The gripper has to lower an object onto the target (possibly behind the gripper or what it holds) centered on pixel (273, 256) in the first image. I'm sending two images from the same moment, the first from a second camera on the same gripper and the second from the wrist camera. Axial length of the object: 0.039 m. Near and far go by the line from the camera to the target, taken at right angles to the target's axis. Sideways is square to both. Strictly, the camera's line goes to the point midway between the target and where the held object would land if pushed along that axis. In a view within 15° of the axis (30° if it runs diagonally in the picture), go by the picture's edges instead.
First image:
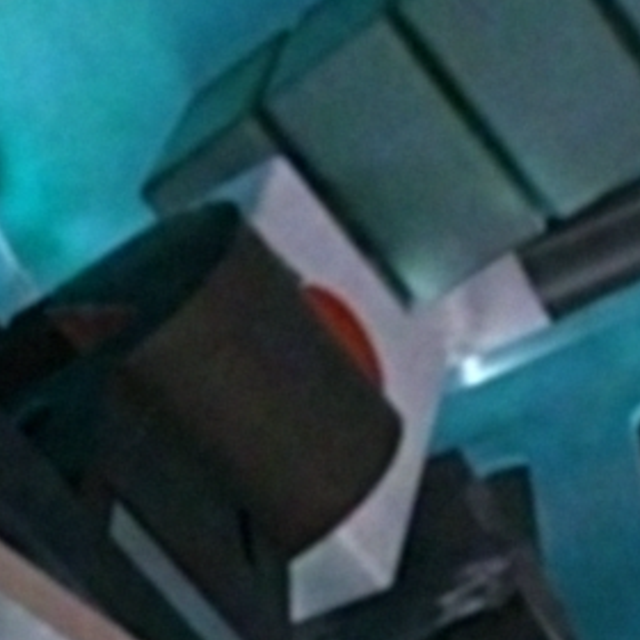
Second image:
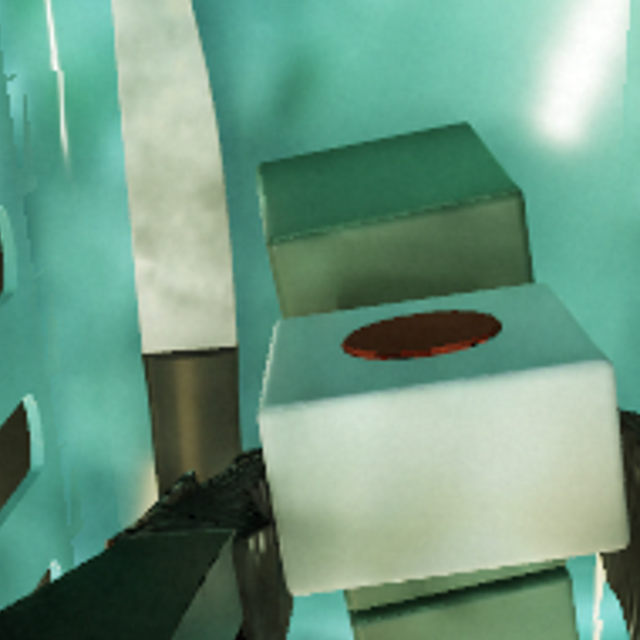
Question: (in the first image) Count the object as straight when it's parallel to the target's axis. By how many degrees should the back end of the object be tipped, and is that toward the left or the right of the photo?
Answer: 3°, toward the right.
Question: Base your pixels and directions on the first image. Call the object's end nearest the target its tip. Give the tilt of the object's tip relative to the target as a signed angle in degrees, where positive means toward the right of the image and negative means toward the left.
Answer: +3°
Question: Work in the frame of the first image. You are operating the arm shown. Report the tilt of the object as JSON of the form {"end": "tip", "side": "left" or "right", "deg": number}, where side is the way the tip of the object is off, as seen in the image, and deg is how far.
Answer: {"end": "tip", "side": "right", "deg": 3}
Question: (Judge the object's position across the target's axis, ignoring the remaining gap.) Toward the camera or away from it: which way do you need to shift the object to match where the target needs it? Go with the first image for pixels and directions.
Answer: Away
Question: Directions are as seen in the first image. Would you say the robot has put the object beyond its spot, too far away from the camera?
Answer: No
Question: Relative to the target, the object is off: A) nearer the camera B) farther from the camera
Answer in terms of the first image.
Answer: A
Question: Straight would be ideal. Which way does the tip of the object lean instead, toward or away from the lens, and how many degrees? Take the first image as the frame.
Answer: Toward the lens, 10°
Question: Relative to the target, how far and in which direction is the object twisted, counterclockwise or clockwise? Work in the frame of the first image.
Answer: It's twisted 3° clockwise.
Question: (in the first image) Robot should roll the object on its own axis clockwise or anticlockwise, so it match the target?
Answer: anticlockwise
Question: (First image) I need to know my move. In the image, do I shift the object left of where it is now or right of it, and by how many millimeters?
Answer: Left of it, 5 mm
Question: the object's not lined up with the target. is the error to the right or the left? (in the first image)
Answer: to the right
